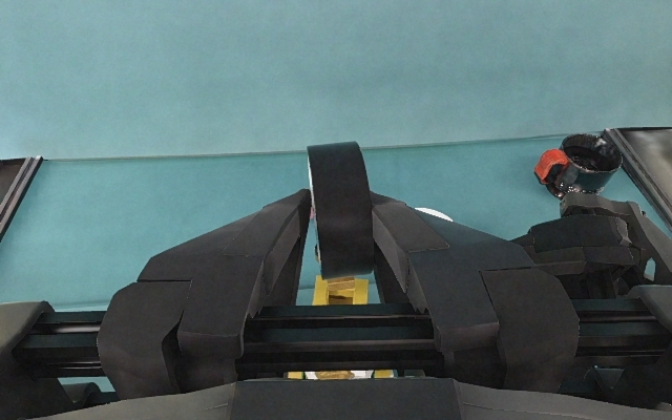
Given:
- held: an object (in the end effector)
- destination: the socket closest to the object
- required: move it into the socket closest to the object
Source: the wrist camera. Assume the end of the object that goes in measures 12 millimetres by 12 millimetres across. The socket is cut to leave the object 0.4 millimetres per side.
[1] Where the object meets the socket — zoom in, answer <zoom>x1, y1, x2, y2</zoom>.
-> <zoom>270, 200, 390, 320</zoom>
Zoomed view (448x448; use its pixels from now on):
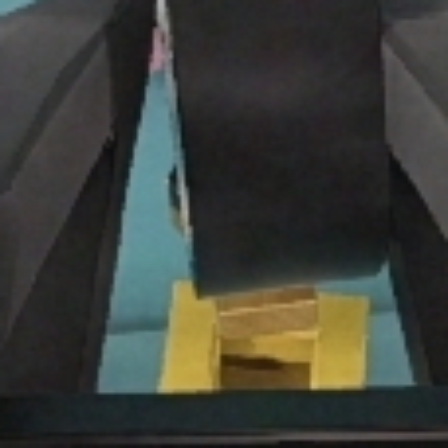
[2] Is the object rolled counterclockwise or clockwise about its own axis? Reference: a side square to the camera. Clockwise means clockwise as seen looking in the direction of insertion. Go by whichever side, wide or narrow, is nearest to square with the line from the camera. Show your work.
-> Across its lower end, its midline runs from (218,306) to (305,295)
Square to the camera, that would run from (217,302) to (305,300)
So it's rolled about 7° counterclockwise
Final answer: counterclockwise
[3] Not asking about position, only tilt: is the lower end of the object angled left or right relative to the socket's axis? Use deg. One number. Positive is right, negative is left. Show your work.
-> Lower end at (261,301)
50 mm back along its center line: (255,44)
If it were straight, that would be at (267,51)
The difference has a component of 12.1 px left
At about 9.97 px/mm, that's 12.1 / 9.97 = 1.2 mm
Its back end leans asin(1.2 / 50) = 1° that way, so its lower end points right
Final answer: 1
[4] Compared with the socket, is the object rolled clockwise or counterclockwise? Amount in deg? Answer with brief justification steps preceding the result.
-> Across its lower end, its midline runs from (218,306) to (305,295)
Matched to the socket, that would run from (217,297) to (305,304)
So it's rolled about 13° counterclockwise
Final answer: 13 degrees counterclockwise
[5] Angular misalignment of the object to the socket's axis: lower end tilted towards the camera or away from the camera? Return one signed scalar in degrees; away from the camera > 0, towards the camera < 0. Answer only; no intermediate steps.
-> -1
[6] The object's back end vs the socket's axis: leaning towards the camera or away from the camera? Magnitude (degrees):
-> 1 degree away
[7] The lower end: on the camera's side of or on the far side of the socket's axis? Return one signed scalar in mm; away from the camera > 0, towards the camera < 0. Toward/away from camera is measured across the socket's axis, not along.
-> 4.0
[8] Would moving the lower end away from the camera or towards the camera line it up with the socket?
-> towards
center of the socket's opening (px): (262,374)
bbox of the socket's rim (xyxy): [205, 325, 316, 425]
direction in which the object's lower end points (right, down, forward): [0.02, 0.65, 0.76]
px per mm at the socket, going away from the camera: 7.0
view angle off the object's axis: 31 degrees
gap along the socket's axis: 11.9 mm
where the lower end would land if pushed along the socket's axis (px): (260,346)
